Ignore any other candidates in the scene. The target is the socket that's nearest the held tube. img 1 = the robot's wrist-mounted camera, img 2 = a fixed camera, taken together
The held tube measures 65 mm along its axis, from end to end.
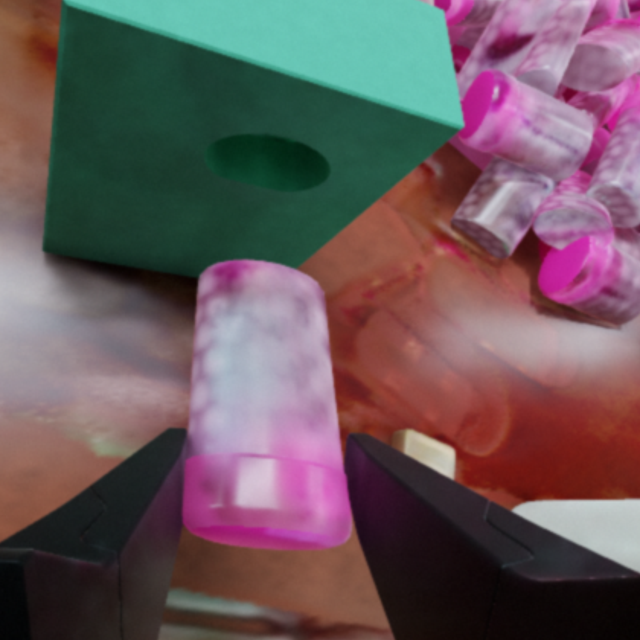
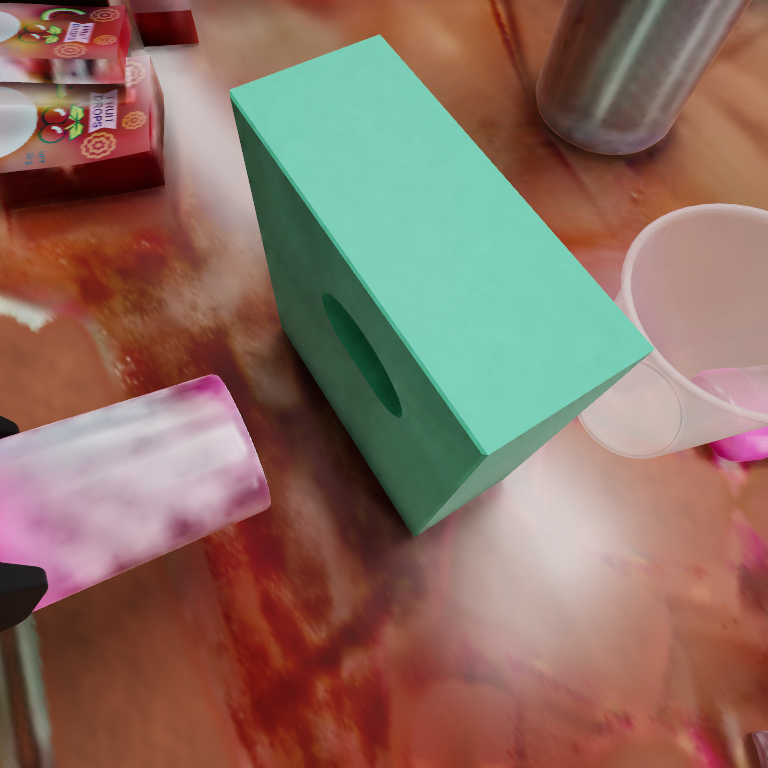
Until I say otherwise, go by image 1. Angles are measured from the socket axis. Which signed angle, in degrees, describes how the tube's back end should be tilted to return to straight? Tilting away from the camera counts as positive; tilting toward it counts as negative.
+12°

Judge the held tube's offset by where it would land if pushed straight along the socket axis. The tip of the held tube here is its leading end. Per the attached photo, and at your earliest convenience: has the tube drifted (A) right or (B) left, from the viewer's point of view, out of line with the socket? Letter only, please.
B

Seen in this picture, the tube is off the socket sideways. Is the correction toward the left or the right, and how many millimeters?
Toward the right, 2 mm

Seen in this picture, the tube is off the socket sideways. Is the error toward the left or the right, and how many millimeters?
Toward the left, 2 mm

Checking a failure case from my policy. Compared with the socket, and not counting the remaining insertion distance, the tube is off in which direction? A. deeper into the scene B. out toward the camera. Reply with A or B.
A

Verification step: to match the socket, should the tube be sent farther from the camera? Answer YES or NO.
NO

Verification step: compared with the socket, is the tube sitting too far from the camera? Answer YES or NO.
YES
